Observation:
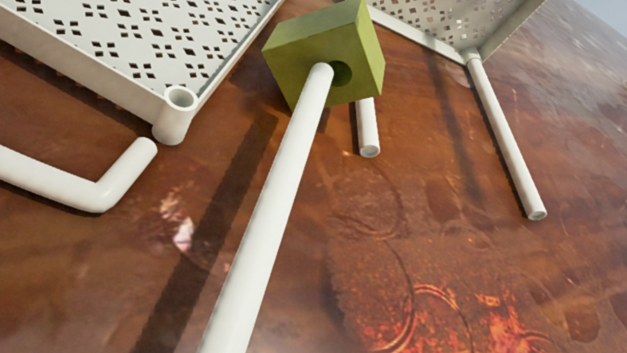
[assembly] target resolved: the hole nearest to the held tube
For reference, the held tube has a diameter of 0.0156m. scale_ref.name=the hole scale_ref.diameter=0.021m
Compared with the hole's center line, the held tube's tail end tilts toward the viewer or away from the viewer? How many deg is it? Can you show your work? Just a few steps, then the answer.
If it were straight, the held tube would be seen about 32° from end-on
It's seen about 31° from end-on
Its tail end leans 32 - 31 = 1° toward the viewer, so its leading end points away from the viewer
=> toward, 1°
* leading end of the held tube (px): (322, 72)
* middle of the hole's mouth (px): (336, 73)
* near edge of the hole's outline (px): (341, 61)
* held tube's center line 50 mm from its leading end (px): (306, 115)
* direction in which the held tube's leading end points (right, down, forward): [0.24, -0.63, 0.74]
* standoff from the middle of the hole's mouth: 8.0 mm
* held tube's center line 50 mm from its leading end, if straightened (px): (306, 116)
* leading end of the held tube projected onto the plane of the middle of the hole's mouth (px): (324, 66)
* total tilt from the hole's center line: 1°
